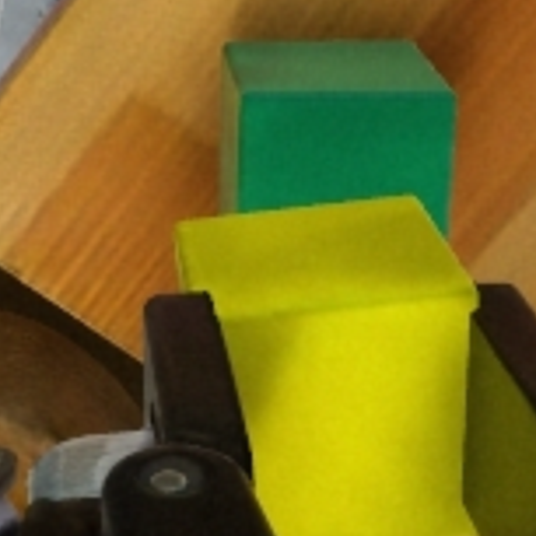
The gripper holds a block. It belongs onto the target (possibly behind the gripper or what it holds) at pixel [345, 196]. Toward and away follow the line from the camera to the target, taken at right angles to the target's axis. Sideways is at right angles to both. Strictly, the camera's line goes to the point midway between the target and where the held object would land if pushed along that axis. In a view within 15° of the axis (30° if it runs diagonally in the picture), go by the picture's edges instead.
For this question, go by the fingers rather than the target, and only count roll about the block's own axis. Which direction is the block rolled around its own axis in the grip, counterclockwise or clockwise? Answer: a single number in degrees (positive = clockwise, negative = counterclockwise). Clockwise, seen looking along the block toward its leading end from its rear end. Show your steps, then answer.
Across its leading end, its midline runs from [183, 331] to [422, 304]
Square in the fingers, that would run from [182, 320] to [422, 314]
So it's rolled about 5° counterclockwise
Answer: -5
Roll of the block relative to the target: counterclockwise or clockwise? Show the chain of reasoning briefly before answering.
Across its leading end, its midline runs from [183, 331] to [422, 304]
Matched to the target, that would run from [183, 319] to [422, 315]
So it's rolled about 6° counterclockwise
Answer: Counterclockwise
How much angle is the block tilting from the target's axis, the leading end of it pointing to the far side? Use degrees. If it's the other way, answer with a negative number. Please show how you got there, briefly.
If it were straight, the block would be seen about 26° from end-on
It's seen about 26° from end-on
Its rear end leans 26 - 26 = 0°
Answer: 0
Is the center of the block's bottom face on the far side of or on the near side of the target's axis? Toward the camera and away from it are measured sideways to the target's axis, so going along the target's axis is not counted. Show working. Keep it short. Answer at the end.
Leading end at [303, 317], target at [345, 196]
Gap along the axis ≈ 25.6 mm
Pushed straight on, it lands at [277, 238]
Its miss has a component of 15.0 px to the far side
Scale that way ≈ 6.8 px/mm
Offset = 15.0 / 6.8 = 2.2 mm
Answer: Far side
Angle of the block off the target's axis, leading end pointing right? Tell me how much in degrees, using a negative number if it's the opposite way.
-1
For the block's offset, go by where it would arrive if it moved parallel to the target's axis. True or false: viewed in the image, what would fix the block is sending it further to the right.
True
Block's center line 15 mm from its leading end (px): [323, 372]
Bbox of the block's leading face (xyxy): [171, 191, 428, 438]
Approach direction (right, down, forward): [-0.01, -0.29, 0.96]
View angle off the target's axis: 22 deg
